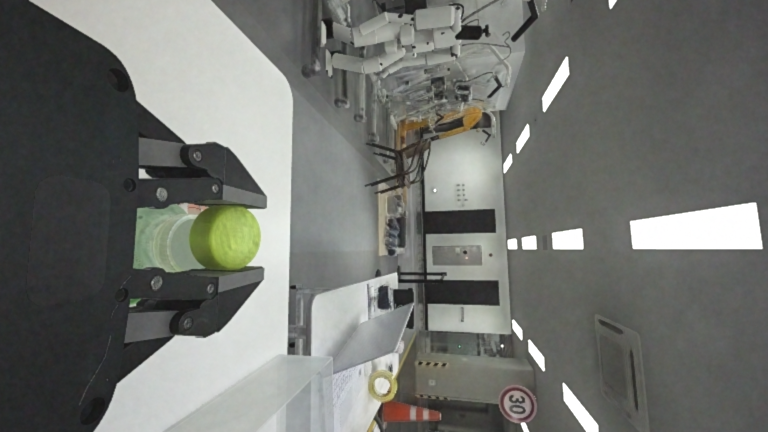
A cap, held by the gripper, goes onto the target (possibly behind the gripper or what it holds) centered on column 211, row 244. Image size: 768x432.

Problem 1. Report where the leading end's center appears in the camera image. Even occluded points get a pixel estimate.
[220, 237]
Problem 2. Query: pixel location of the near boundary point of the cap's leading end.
[188, 237]
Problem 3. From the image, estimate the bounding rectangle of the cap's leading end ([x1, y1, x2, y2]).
[188, 205, 246, 270]
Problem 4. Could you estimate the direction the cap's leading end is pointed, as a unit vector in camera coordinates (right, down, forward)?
[-0.92, 0.03, 0.38]
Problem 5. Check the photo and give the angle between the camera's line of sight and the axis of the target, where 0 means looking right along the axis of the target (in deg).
48
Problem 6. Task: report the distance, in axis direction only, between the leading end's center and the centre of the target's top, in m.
0.0065
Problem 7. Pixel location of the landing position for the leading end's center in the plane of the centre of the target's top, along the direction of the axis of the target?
[208, 237]
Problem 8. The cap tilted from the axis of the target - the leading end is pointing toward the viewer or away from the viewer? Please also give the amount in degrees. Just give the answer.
10° away
